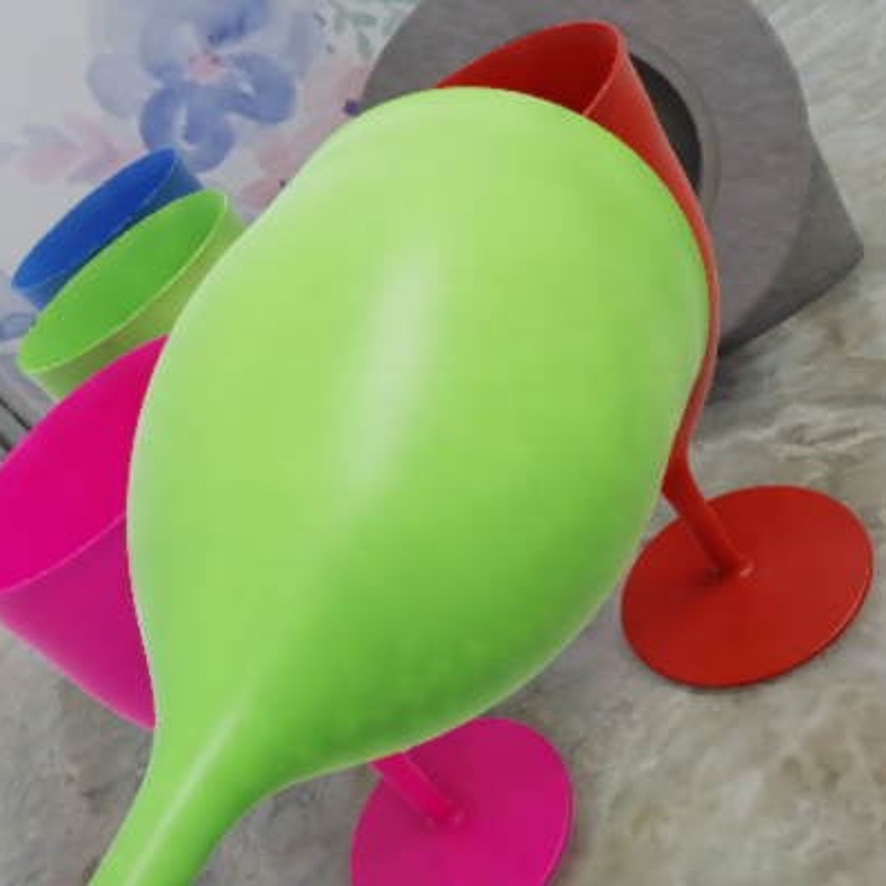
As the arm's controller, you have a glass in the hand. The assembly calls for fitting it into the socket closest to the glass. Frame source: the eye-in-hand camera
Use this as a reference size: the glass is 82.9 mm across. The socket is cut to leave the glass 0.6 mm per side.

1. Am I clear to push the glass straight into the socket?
Not yet. Tilt the glass's tail end 6° right and 14° up in the image, pivoting on its leading end. Move the glass 3 mm right and 4 mm up in the image. Then slide it straight in.
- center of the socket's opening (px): (565, 179)
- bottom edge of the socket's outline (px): (555, 307)
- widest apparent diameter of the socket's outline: 272 px
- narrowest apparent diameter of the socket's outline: 259 px
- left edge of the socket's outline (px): (436, 175)
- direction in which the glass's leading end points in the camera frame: [0.37, -0.54, 0.76]
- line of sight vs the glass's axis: 31°
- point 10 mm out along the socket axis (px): (562, 183)
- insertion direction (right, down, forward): [0.28, -0.33, 0.90]

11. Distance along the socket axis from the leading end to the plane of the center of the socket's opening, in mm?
Can't tell exactly when looking along the axis: roughly 146 to 185 mm. A side view would help.
